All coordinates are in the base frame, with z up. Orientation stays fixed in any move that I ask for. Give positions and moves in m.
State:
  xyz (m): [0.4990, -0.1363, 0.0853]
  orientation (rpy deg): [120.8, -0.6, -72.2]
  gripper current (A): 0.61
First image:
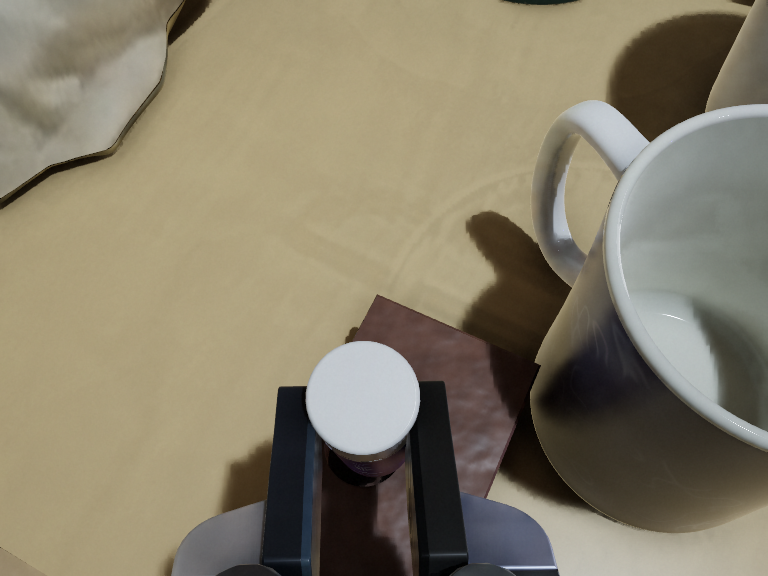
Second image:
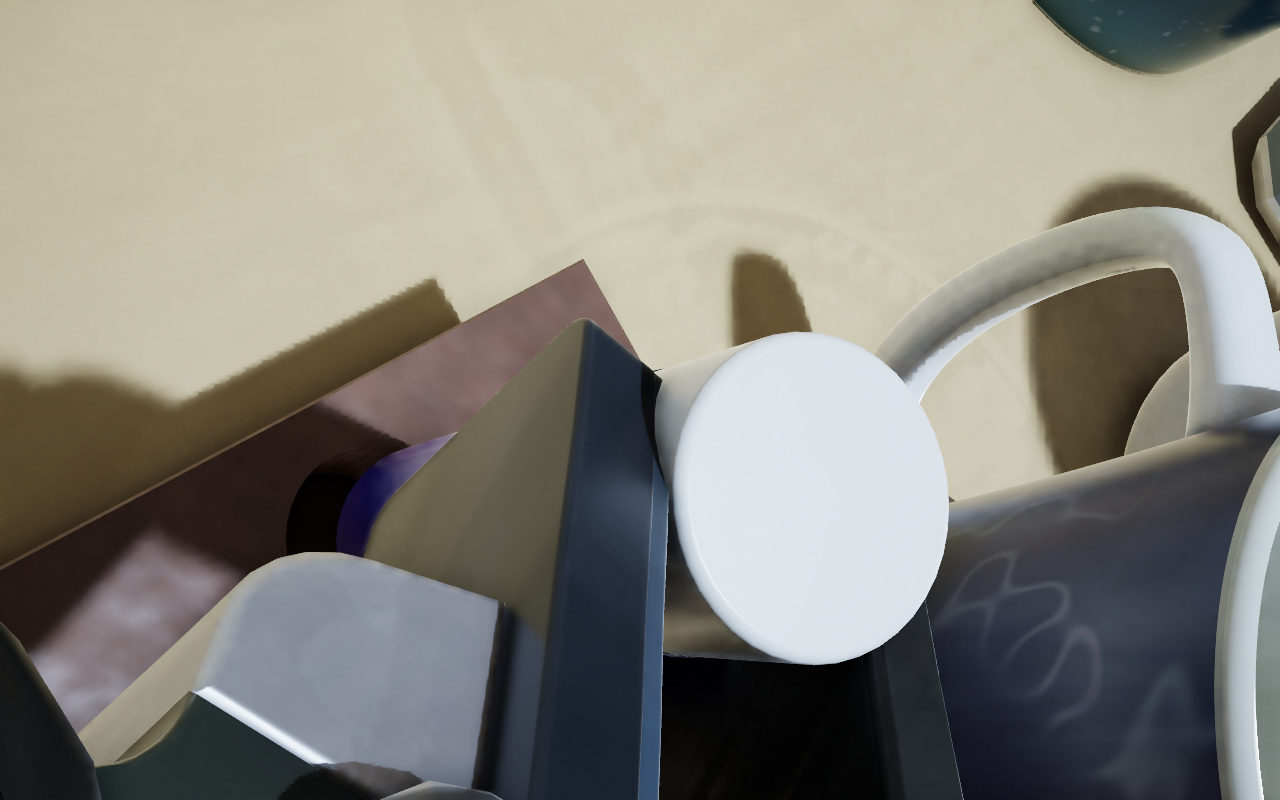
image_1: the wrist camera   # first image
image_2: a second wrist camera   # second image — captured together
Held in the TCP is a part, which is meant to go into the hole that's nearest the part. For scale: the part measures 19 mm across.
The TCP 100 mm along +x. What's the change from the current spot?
[0.1000, 0.0000, 0.0000]
